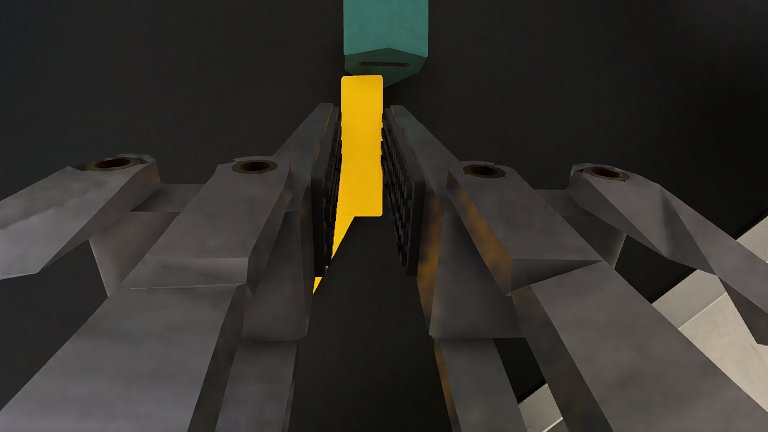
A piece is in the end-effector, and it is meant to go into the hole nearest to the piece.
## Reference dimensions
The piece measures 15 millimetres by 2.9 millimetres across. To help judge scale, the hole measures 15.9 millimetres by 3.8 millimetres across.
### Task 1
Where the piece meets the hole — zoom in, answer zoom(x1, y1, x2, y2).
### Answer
zoom(270, 20, 480, 230)
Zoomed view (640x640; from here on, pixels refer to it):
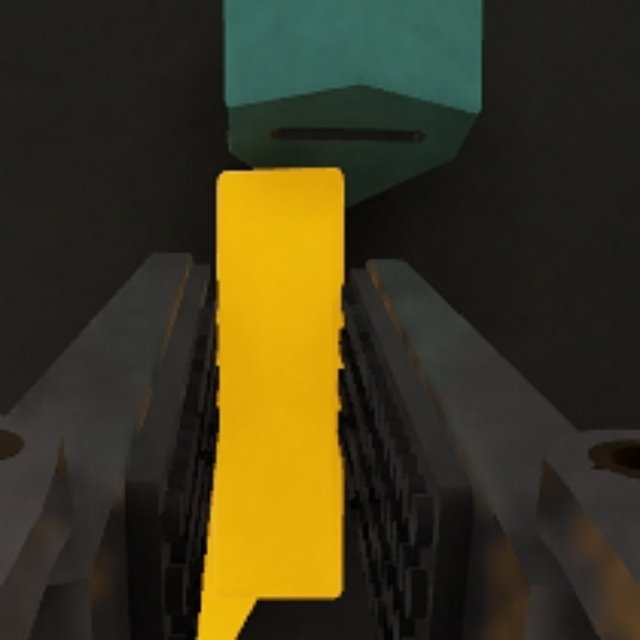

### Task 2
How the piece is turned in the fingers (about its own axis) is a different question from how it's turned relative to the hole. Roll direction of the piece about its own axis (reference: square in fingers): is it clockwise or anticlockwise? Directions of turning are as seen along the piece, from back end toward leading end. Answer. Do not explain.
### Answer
anticlockwise

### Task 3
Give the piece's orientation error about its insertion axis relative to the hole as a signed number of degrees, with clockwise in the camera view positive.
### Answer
-9°

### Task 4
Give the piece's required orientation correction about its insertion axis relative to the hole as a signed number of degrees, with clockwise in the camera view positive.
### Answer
9°

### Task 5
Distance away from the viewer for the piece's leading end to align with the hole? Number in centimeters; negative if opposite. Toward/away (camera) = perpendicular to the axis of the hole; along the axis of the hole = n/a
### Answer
-0.73

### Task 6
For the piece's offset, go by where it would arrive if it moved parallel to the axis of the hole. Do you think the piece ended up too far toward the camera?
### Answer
No

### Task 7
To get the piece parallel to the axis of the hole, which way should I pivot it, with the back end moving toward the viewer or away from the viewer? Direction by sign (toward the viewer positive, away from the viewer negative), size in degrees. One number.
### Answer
-8

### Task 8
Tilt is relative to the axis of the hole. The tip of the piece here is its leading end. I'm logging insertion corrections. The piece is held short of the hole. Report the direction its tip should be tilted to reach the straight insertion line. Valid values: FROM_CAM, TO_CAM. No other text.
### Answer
TO_CAM

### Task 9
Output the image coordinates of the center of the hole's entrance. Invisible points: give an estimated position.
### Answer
[348, 134]

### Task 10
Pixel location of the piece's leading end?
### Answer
[280, 171]

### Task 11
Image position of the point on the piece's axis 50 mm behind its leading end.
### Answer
[277, 589]

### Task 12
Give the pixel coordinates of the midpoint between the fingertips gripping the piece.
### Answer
[278, 358]

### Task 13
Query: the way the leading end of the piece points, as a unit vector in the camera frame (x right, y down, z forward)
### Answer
[0.00, -1.00, 0.06]

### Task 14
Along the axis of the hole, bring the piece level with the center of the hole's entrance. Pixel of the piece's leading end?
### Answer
[280, 154]
